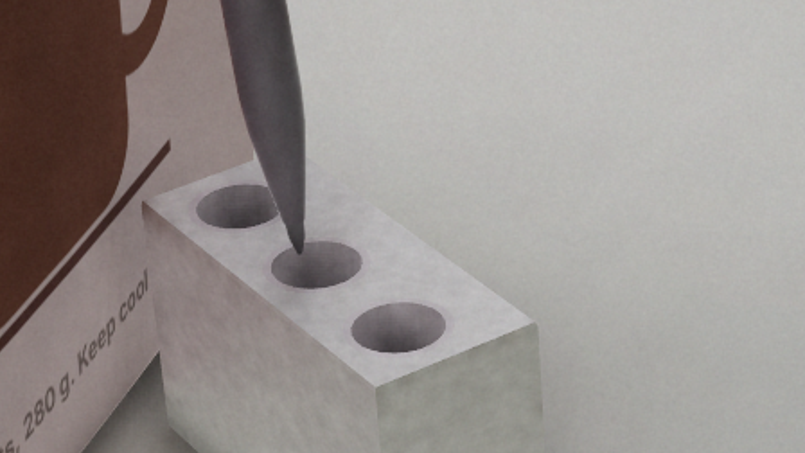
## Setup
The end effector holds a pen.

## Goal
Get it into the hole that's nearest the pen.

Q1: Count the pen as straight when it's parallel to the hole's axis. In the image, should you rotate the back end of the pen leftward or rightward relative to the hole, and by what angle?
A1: Rightward, 4.1°

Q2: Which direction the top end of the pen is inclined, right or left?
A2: It is inclined to the left.

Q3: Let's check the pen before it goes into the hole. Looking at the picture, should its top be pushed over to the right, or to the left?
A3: Right

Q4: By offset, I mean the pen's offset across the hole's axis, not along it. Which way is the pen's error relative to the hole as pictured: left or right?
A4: Left

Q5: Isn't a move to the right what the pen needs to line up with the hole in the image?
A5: Yes

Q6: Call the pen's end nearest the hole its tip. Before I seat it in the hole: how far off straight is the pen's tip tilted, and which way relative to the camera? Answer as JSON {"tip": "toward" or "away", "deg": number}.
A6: {"tip": "toward", "deg": 2.2}

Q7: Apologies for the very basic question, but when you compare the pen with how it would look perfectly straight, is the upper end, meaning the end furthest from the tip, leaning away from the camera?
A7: Yes

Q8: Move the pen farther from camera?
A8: No
